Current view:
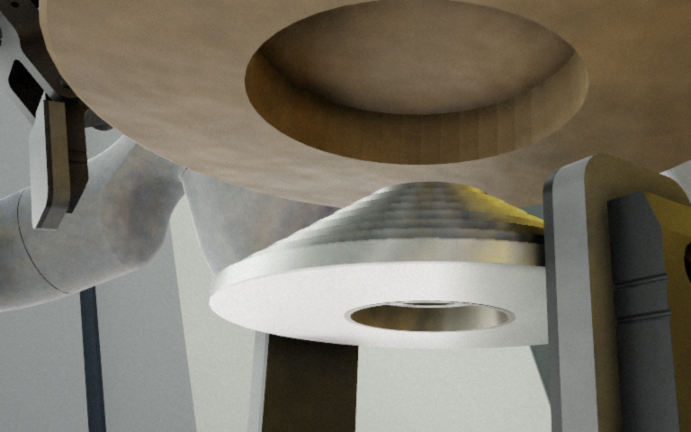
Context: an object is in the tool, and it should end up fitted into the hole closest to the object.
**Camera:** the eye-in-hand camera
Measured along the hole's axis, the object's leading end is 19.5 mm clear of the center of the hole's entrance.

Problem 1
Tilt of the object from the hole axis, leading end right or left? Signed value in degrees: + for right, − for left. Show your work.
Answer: Leading end at (427, 203)
20 mm back along its center line: (428, 312)
If it were straight, that would be at (426, 312)
The difference has a component of 2.7 px right
At about 5.81 px/mm, that's 2.7 / 5.81 = 0.5 mm
Its tail end leans asin(0.5 / 20) = 1° that way, so its leading end points left
=> -1
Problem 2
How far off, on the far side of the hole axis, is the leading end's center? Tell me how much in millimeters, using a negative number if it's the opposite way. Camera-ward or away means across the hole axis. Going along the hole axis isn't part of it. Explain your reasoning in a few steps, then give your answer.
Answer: Leading end at (427, 203), hole at (412, 99)
Gap along the axis ≈ 19.5 mm
Pushed straight in, it lands at (429, 107)
Its miss has a component of 8.0 px away from the camera
Scale that way ≈ 2.49 px/mm
Offset = 8.0 / 2.49 = 3.2 mm
=> 3.2
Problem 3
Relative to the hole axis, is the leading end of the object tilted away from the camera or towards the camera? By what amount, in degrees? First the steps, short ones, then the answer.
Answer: Leading end at (427, 203)
20 mm back along its center line: (428, 312)
If it were straight, that would be at (426, 312)
The difference has a component of 0.3 px away from the camera
At about 1.18 px/mm, that's 0.3 / 1.18 = 0.3 mm
Its tail end leans asin(0.3 / 20) = 1° that way, so its leading end points towards the camera
=> towards, 1°
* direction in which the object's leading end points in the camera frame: [0.03, -0.95, 0.31]
